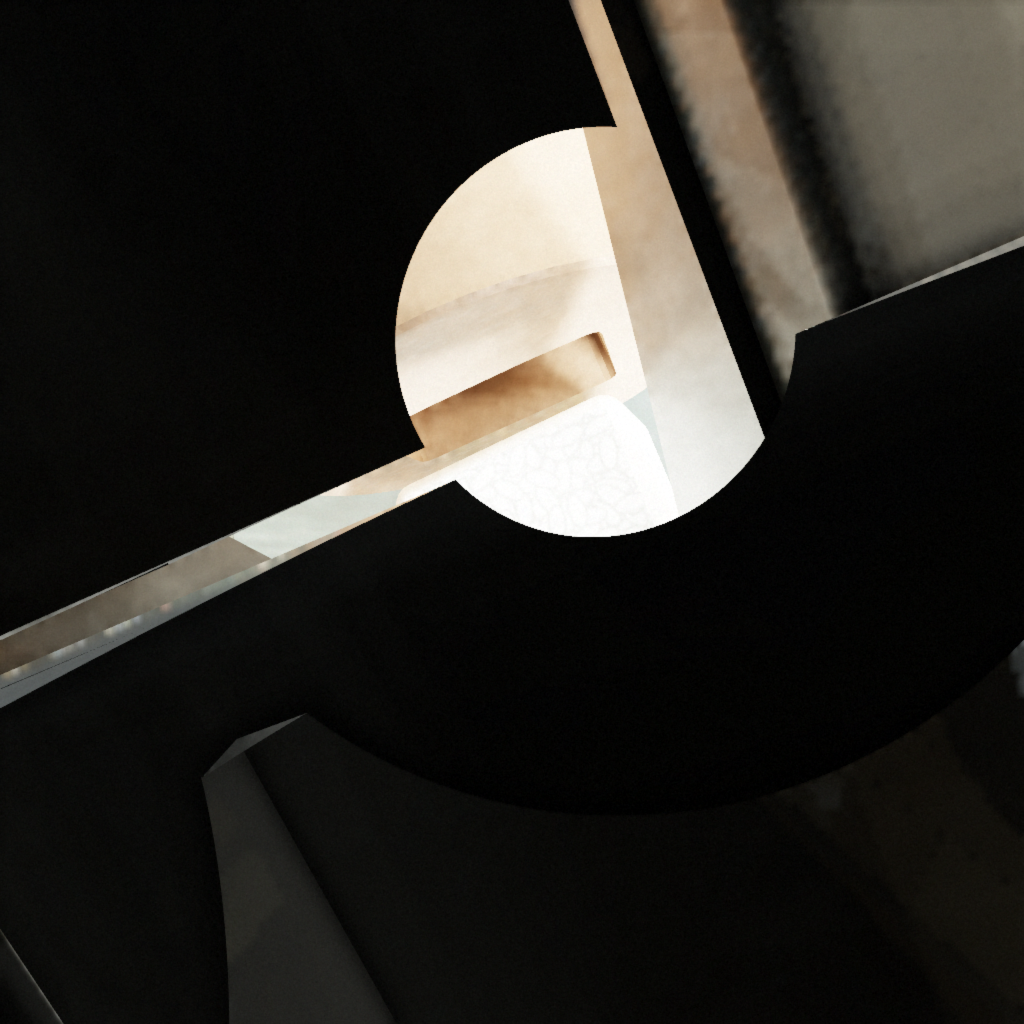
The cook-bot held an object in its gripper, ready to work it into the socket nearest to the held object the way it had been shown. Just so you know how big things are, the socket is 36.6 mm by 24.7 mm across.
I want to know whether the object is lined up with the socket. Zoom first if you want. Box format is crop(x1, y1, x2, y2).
crop(340, 250, 740, 650)
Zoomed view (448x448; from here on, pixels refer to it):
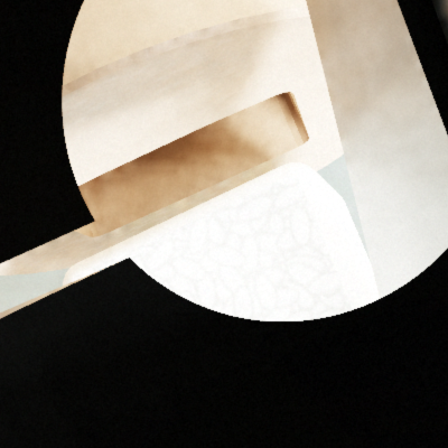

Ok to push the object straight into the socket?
Not yet. Turn the object 6° clockwise, as seen from its tail end. Then push it straight in.

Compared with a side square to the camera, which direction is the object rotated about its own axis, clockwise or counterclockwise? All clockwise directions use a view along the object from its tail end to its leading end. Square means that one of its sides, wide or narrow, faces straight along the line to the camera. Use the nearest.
counterclockwise
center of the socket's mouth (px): (178, 173)
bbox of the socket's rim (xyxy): [23, 85, 310, 238]
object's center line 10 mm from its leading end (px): (227, 292)
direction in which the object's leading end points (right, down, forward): [-0.35, -0.92, 0.16]
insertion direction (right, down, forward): [-0.35, -0.92, 0.16]
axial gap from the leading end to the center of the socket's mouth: 8 mm
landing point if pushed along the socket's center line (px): (180, 172)
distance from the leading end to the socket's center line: 0 mm
